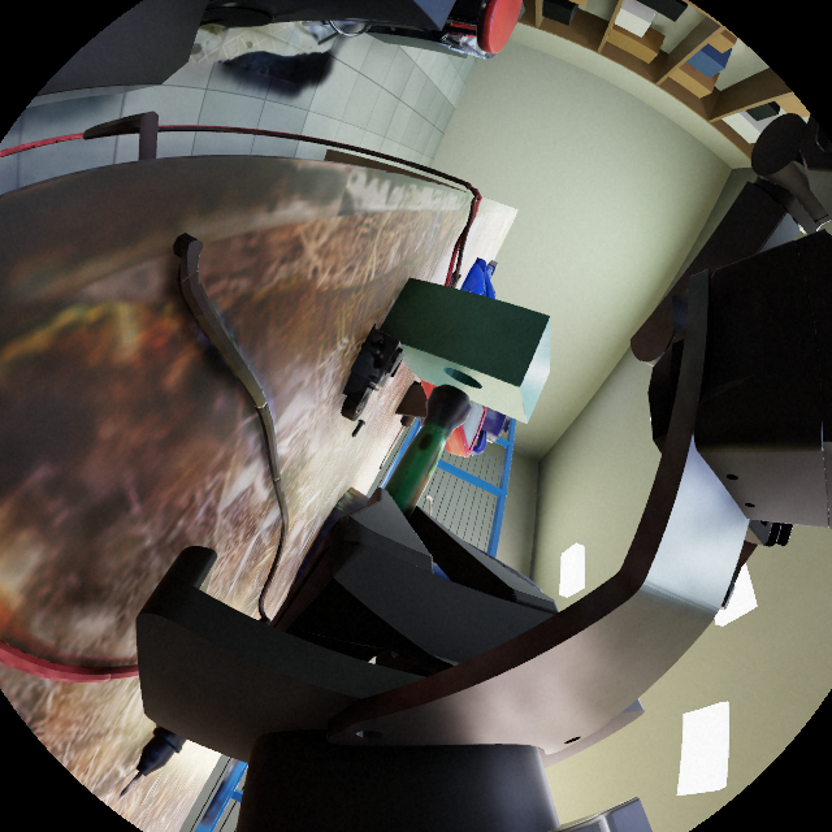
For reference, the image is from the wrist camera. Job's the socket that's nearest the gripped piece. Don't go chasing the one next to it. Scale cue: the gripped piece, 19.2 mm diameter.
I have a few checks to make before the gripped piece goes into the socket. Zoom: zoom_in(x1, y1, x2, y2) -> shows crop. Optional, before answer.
zoom_in(300, 270, 550, 520)
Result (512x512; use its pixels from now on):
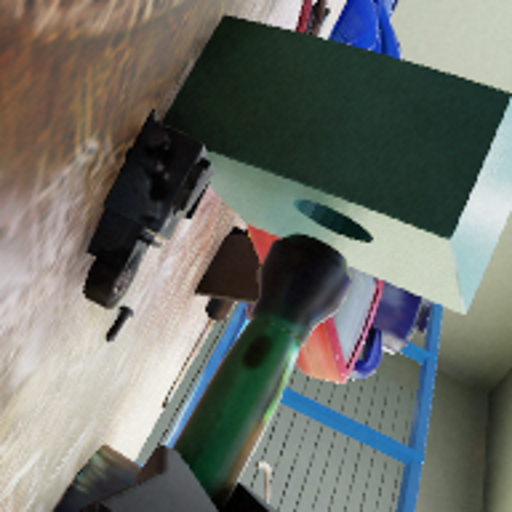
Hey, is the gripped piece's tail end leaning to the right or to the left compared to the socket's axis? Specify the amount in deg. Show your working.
Leading end at x=319, y=249
50 mm back along its center line: x=207, y=460
If it were straight, that would be at x=213, y=461
The difference has a component of 5.5 px to the left
At about 4.84 px/mm, that's 5.5 / 4.84 = 1.1 mm
Its tail end leans asin(1.1 / 50) = 1° that way, so its leading end points to the right
So: left, 1°
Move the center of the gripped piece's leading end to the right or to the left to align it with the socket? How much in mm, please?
left, 0.1 mm
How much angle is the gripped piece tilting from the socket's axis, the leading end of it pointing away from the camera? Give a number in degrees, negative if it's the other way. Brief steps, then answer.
If it were straight, the gripped piece would be seen about 79° from end-on
It's seen about 74° from end-on
Its tail end leans 79 - 74 = 5° nearer to the camera, so its leading end points further from the camera
So: 5
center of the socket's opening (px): x=333, y=221
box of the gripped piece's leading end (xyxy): [286, 229, 352, 269]
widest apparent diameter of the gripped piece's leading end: 74 px
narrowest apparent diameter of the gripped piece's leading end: 21 px
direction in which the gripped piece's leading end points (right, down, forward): [0.47, -0.87, 0.17]
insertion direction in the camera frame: [0.45, -0.89, 0.07]
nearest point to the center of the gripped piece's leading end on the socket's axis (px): x=314, y=259
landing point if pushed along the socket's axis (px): x=339, y=208
